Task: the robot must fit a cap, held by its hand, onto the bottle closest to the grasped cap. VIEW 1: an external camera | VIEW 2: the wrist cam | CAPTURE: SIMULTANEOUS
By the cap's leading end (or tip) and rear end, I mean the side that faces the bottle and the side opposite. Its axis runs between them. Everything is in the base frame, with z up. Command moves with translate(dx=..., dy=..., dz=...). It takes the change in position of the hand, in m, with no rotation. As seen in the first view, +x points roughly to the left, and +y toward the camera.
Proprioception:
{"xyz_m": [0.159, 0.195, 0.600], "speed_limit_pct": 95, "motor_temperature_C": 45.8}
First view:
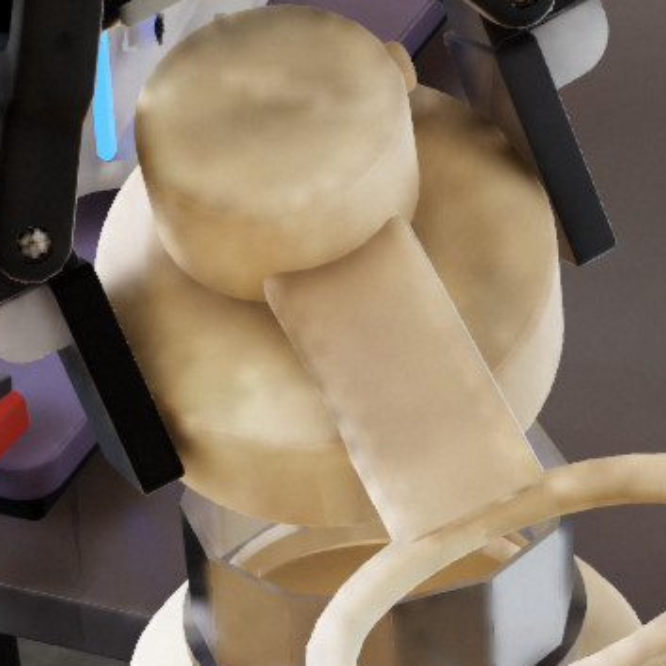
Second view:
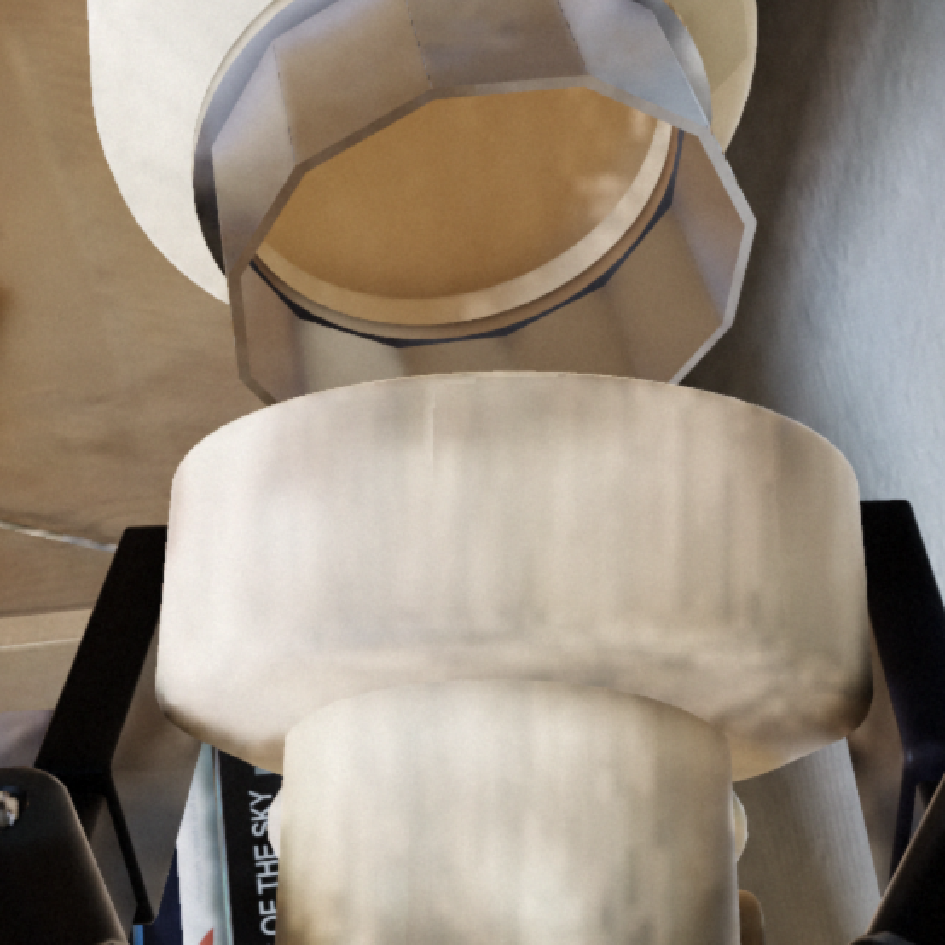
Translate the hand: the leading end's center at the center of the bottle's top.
translate(dx=-0.004, dy=-0.001, dz=-0.030)
